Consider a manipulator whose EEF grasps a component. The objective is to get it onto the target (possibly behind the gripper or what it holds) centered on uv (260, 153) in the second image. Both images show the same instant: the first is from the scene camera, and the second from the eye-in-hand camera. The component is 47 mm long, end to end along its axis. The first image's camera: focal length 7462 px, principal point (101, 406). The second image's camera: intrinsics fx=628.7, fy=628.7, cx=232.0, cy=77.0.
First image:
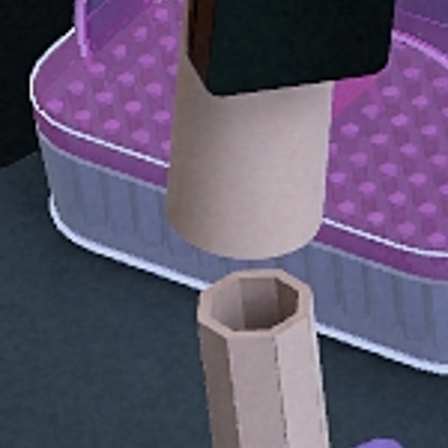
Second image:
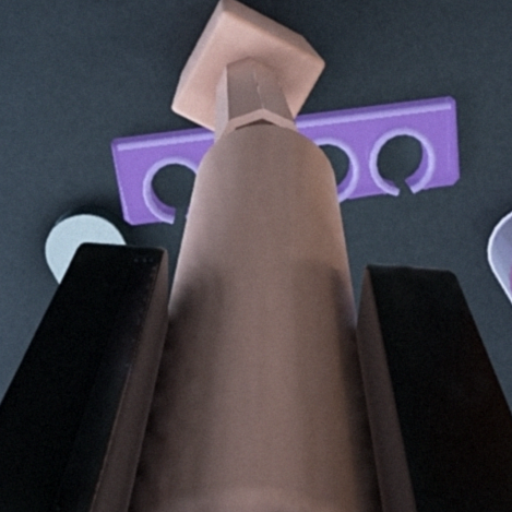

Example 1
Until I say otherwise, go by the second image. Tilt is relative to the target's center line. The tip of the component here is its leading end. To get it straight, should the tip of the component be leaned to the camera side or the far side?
Lean it 7° to the far side.
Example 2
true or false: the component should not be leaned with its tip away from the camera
false
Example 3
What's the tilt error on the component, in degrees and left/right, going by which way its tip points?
6° right
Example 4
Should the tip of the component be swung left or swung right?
It should be swung left.
